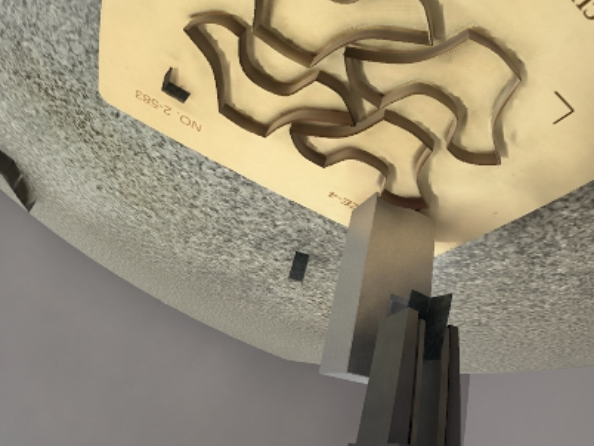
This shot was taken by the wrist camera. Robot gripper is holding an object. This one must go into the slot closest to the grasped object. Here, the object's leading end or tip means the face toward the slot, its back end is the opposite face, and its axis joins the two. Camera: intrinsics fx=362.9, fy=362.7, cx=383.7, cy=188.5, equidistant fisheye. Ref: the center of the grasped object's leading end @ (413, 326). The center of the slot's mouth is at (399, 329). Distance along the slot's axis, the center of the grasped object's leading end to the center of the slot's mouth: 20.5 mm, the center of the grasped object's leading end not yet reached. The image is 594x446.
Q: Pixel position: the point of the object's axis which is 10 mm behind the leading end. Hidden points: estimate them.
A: (432, 324)

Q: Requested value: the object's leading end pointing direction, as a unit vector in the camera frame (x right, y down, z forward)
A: [-0.54, 0.36, 0.76]

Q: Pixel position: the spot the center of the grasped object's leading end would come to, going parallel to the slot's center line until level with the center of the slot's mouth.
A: (381, 333)

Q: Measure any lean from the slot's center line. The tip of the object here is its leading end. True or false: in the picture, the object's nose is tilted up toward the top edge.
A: True

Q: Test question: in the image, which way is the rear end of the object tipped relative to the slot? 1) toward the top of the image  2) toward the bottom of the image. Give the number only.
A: 2

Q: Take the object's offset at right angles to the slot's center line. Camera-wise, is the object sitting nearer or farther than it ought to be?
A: nearer

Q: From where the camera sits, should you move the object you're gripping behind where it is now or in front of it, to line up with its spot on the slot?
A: Behind

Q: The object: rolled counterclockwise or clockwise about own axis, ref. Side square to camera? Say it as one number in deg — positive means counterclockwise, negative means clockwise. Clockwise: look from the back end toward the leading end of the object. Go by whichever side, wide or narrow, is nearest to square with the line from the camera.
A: -23

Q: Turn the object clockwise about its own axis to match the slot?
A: No

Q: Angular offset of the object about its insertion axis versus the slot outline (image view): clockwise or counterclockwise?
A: clockwise
